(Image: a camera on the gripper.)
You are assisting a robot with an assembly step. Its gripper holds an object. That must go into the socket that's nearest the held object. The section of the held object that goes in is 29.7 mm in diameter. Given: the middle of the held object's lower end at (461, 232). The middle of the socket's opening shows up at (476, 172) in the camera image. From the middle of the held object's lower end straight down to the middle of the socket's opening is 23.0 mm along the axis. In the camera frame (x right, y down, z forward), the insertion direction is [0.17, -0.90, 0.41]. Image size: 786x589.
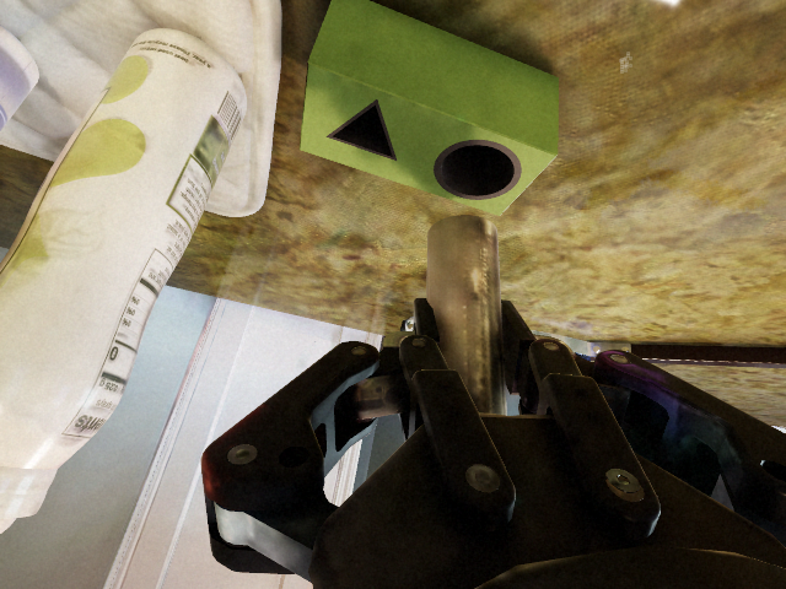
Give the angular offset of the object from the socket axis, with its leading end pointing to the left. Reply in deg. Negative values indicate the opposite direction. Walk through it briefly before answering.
Leading end at (461, 232)
50 mm back along its center line: (464, 345)
If it were straight, that would be at (448, 341)
The difference has a component of 16.4 px to the right
At about 2.62 px/mm, that's 16.4 / 2.62 = 6.3 mm
Its tail end leans asin(6.3 / 50) = 7° that way, so its leading end points to the left
Final answer: 7
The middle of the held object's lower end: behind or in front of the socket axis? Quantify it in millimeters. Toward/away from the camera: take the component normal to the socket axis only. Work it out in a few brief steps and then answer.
Leading end at (461, 232), socket at (476, 172)
Gap along the axis ≈ 23.0 mm
Pushed straight in, it lands at (467, 190)
Its miss has a component of 19.0 px away from the viewer
Scale that way ≈ 1.53 px/mm
Offset = 19.0 / 1.53 = 12.4 mm
Final answer: Behind, 12.4 mm
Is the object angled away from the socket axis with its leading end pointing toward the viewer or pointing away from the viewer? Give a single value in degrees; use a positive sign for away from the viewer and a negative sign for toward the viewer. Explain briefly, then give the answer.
If it were straight, the object would be seen about 56° from end-on
It's seen about 60° from end-on
Its tail end leans 60 - 56 = 4° away from the viewer, so its leading end points toward the viewer
Final answer: -4
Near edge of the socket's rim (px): (480, 145)
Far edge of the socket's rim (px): (473, 195)
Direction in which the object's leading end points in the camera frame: [0.04, -0.93, 0.37]
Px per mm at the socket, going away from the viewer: 1.6
